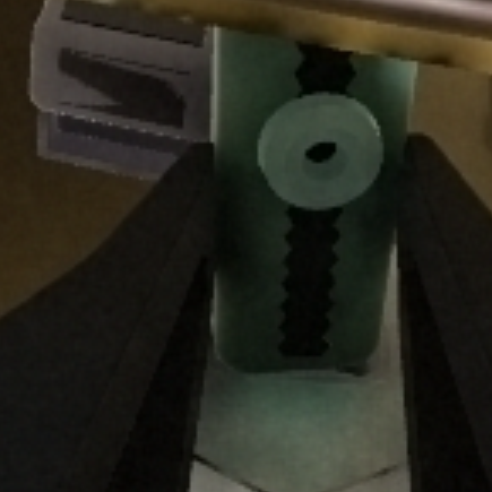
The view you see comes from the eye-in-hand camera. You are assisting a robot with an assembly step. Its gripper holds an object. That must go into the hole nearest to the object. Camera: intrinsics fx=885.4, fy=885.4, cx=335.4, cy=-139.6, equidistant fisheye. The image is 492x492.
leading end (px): (292, 351)
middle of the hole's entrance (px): (296, 340)
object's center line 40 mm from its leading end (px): (309, 121)
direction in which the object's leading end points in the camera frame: [-0.08, 0.98, 0.18]
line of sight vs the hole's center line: 48°
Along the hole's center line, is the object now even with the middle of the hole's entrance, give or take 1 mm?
yes
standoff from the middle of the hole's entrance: 0.03 cm
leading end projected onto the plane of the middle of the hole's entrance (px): (292, 352)
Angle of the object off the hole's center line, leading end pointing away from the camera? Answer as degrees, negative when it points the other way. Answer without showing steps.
-1
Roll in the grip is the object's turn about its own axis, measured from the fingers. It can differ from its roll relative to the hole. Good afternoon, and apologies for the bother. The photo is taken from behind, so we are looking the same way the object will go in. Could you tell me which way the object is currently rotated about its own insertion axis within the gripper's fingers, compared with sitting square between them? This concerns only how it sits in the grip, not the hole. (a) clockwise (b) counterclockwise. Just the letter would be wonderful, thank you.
b
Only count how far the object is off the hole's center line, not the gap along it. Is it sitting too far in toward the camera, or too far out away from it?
Too far in toward the camera
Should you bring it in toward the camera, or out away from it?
Out away from it
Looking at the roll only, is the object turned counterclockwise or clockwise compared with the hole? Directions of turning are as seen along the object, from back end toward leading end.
counterclockwise
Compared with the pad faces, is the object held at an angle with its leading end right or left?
left
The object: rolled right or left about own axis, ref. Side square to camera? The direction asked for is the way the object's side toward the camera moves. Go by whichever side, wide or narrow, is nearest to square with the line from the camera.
right
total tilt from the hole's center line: 1°
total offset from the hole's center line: 0.29 cm
